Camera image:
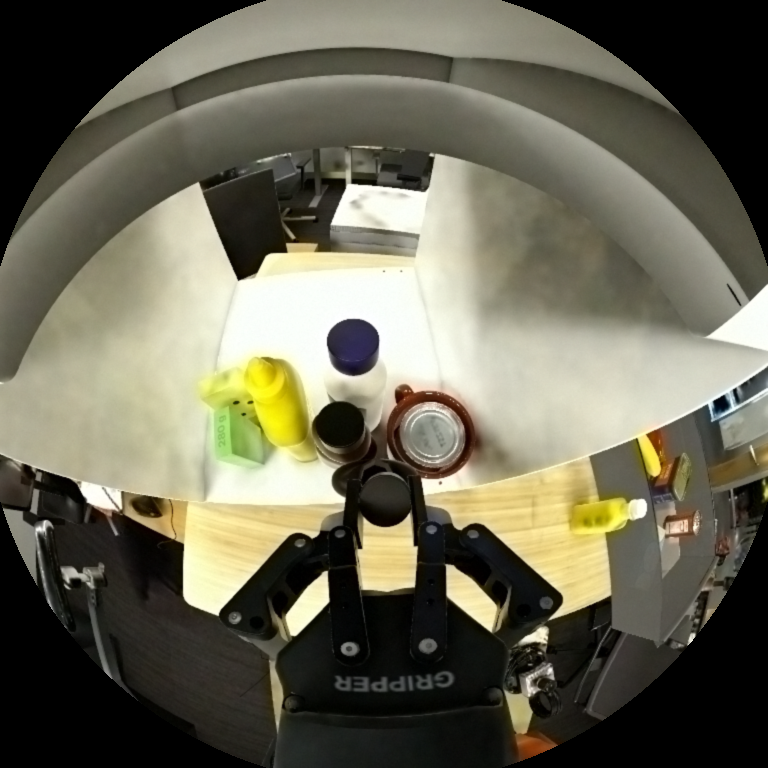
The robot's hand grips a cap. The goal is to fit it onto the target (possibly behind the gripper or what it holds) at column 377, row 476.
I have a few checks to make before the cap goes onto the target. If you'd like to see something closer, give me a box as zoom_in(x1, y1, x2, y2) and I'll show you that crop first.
zoom_in(340, 440, 460, 560)
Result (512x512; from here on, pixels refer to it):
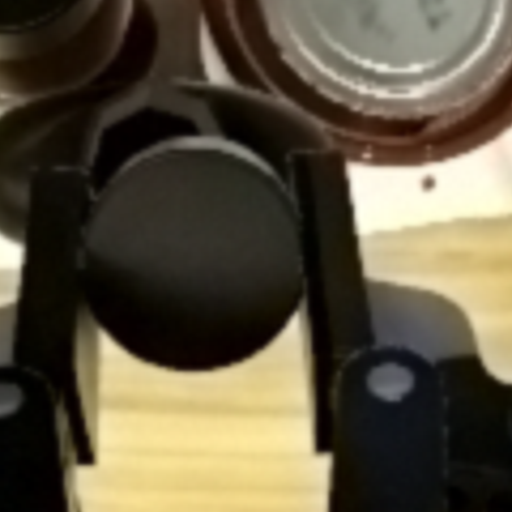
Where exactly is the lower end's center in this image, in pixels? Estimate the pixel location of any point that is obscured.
(195, 236)
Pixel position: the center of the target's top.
(159, 154)
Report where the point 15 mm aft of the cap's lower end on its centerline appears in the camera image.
(194, 248)
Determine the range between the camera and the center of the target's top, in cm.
18.6 cm
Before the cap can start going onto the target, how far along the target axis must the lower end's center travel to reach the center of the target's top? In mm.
Hard to tell from nearly end-on: probably 0 to 19 mm. A side view would help.
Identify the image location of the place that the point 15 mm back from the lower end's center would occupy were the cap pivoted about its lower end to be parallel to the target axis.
(203, 232)
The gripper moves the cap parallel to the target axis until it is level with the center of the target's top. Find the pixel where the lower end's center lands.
(192, 238)
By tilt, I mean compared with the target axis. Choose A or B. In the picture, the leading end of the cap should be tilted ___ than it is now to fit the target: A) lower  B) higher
A
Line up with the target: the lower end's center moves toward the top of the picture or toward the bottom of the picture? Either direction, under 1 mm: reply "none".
up
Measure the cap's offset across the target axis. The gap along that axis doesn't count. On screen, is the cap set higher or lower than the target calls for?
lower
